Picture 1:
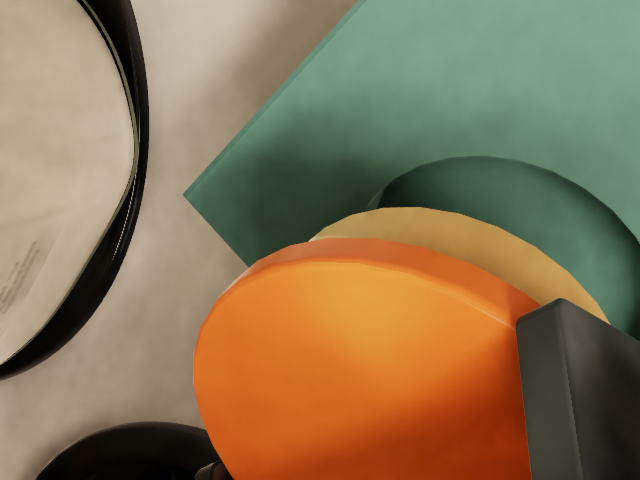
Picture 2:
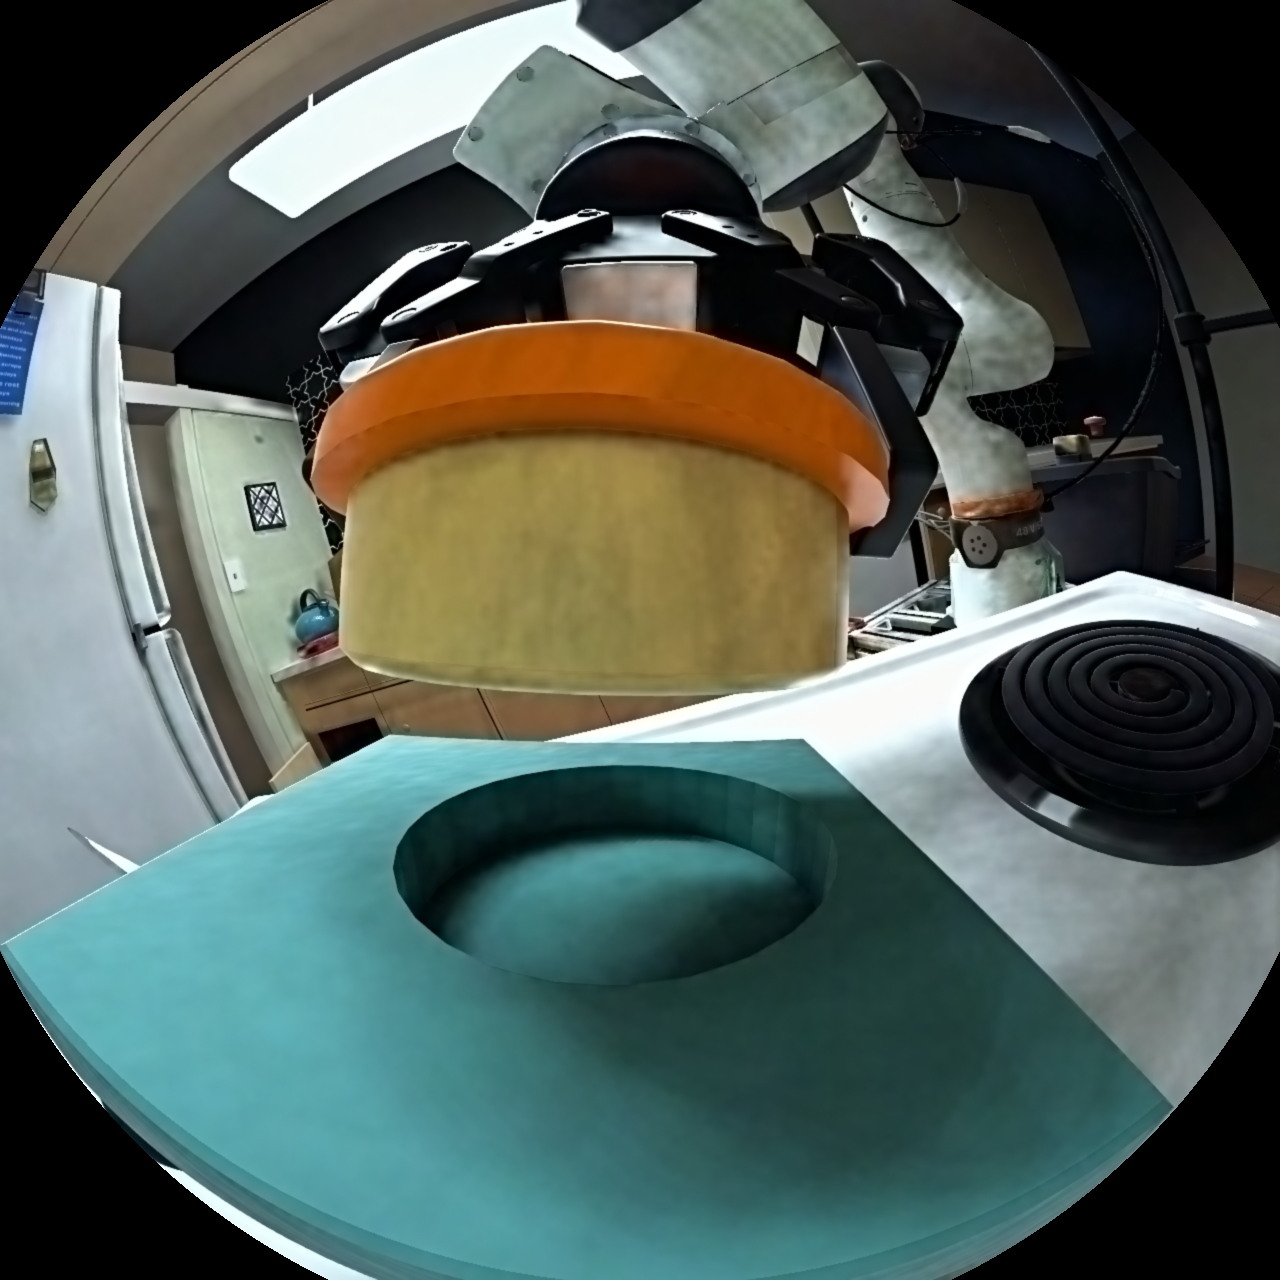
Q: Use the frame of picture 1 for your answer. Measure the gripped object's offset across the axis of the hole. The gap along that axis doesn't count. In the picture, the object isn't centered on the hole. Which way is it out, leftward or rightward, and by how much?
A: Leftward, 3.4 mm

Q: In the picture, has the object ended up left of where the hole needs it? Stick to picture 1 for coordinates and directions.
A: Yes

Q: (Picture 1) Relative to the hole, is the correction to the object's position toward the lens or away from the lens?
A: Away from the lens

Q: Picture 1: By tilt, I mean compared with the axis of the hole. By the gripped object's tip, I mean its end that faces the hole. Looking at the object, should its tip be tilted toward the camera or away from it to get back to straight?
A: away

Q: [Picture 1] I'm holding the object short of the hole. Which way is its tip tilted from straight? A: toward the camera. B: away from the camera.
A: A
